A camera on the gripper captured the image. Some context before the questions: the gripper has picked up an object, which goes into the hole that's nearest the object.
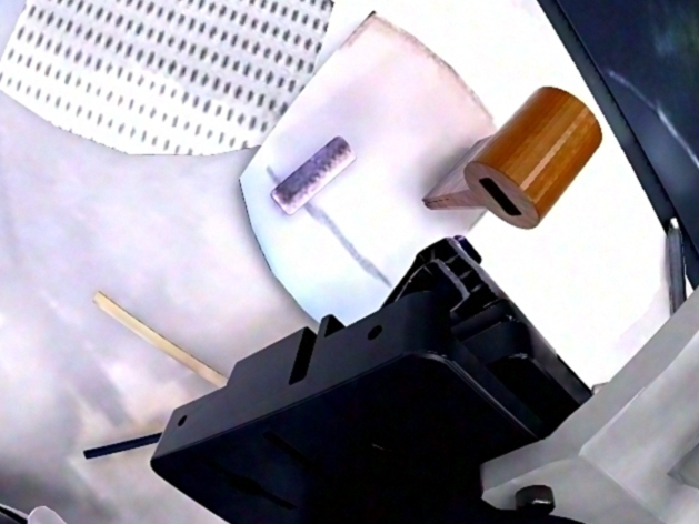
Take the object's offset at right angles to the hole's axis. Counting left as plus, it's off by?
-3.3 mm
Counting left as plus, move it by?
3.3 mm
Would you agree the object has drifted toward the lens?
No
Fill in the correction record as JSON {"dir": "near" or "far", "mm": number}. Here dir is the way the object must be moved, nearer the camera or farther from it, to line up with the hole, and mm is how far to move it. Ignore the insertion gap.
{"dir": "near", "mm": 2.8}
